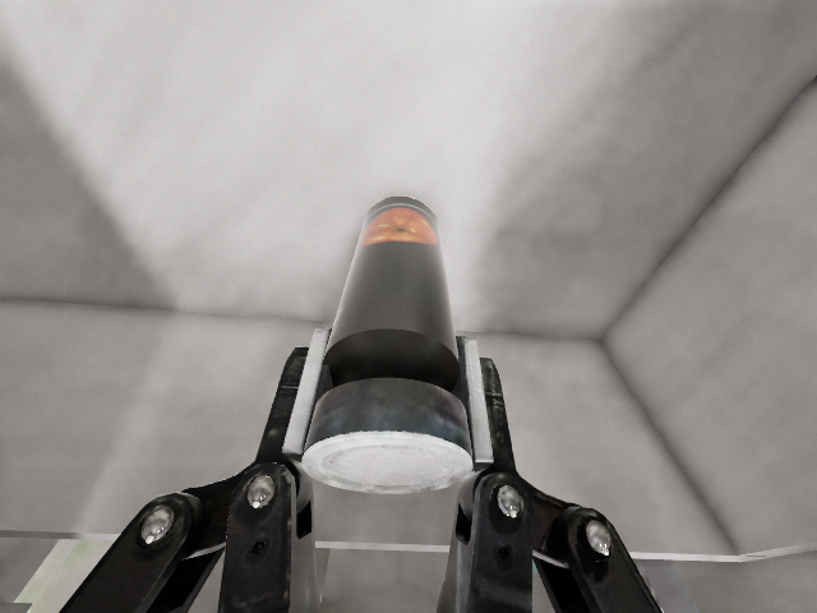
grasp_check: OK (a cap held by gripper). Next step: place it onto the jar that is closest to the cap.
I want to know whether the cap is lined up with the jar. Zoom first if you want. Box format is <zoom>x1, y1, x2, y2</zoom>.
<zoom>250, 250, 520, 520</zoom>
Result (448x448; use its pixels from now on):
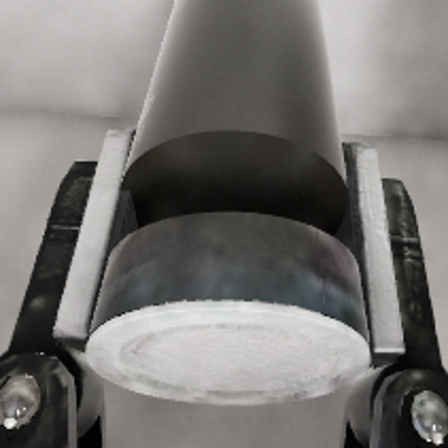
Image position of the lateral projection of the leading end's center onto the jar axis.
[230, 269]
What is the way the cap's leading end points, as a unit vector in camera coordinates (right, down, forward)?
[0.00, -0.68, 0.73]
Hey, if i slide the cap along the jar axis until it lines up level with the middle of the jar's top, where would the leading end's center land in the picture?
[238, 220]
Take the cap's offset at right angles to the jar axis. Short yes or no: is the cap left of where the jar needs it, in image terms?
No
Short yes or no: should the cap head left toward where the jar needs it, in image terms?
Yes
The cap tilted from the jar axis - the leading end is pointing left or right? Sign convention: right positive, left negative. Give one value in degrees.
-1
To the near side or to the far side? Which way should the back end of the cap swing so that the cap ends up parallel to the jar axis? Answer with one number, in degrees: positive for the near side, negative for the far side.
1
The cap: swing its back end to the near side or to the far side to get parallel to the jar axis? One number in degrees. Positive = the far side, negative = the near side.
-1
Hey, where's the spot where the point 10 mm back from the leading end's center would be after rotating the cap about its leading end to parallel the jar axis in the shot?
[230, 345]
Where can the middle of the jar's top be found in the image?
[234, 209]
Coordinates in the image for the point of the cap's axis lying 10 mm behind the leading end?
[230, 346]
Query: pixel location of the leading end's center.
[234, 280]
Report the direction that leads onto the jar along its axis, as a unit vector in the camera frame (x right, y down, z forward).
[0.02, -0.67, 0.74]
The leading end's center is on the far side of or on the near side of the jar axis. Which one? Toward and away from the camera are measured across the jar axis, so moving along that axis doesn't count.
far side
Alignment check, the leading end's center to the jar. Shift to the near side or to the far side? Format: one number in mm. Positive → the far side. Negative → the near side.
-3.4
